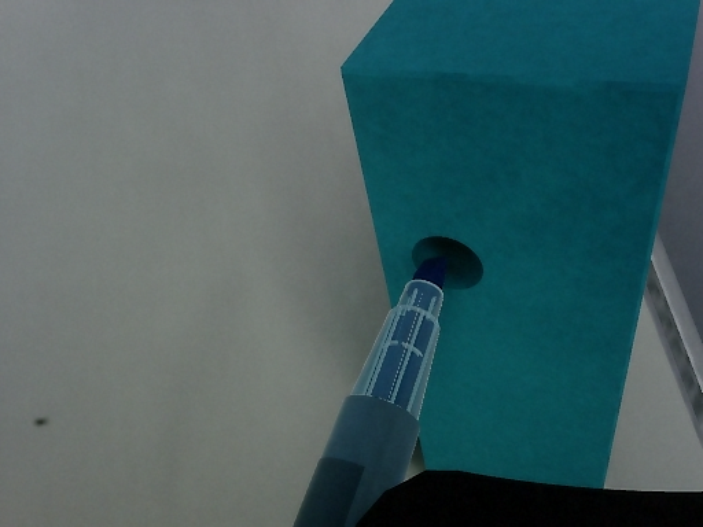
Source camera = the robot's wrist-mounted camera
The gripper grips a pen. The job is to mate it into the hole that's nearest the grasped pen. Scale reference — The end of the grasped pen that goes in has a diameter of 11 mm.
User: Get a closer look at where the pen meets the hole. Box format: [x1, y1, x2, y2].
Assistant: [250, 170, 600, 520]
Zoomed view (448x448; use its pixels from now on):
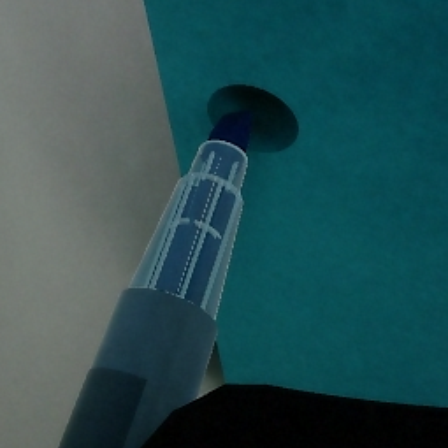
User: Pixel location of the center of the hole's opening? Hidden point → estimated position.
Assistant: [251, 119]
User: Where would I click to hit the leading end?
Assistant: [238, 113]
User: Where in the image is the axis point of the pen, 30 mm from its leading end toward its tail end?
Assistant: [159, 340]
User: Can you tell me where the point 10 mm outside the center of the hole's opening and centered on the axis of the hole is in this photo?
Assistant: [224, 180]
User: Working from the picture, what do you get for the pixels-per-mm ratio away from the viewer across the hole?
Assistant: 5.3
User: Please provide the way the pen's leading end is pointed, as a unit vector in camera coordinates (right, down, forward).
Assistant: [0.34, -0.78, 0.52]
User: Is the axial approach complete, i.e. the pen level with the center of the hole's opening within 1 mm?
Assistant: yes
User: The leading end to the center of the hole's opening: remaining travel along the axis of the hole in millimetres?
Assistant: 0.4 mm
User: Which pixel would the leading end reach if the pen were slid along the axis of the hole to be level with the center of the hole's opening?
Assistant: [239, 110]
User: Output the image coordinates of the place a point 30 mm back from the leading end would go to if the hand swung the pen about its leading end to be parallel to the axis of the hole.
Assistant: [142, 320]
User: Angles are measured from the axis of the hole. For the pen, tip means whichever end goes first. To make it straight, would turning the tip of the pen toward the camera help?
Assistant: No
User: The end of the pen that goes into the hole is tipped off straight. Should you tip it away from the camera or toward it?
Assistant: away
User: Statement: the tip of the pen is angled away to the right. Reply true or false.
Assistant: false
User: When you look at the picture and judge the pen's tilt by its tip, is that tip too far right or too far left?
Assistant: The tip is too far left.
